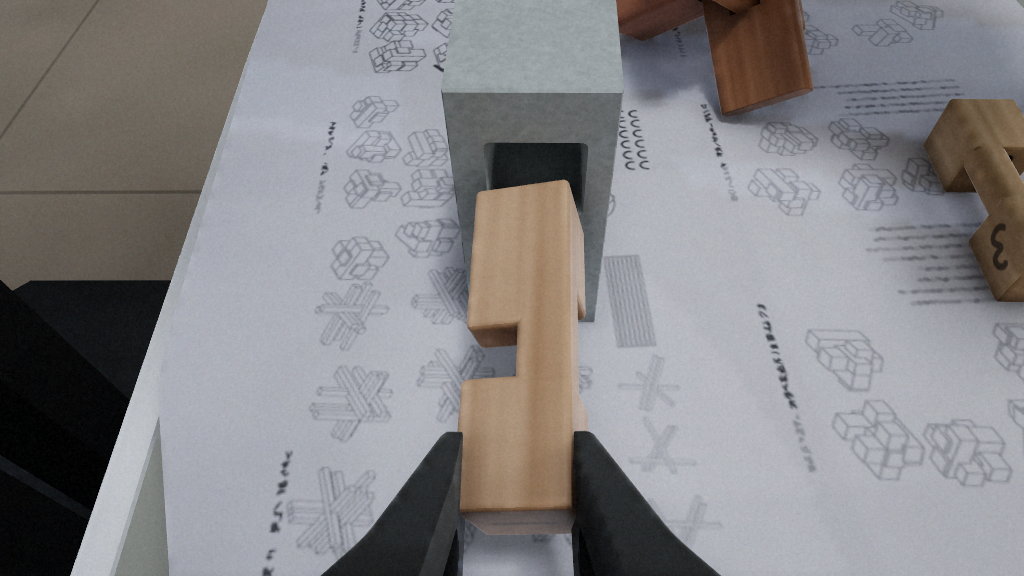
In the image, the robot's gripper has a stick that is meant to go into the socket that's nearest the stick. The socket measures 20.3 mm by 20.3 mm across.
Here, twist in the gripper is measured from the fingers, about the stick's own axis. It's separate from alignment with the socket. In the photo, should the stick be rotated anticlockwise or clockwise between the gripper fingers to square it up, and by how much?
It should be rotated 14° clockwise between the fingers.
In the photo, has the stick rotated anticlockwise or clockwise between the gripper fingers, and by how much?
It has rotated 14° anticlockwise between the fingers.
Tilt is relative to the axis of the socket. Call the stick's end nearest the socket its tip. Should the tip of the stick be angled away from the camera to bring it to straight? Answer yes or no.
yes
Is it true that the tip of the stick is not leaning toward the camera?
No
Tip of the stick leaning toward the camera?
Yes
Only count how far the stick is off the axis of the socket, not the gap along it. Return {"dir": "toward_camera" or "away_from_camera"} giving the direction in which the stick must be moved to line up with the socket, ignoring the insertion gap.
{"dir": "toward_camera"}
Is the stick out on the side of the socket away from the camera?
Yes
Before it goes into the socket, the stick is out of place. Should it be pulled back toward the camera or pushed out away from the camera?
Pulled back
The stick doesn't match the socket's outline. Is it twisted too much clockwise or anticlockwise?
anticlockwise
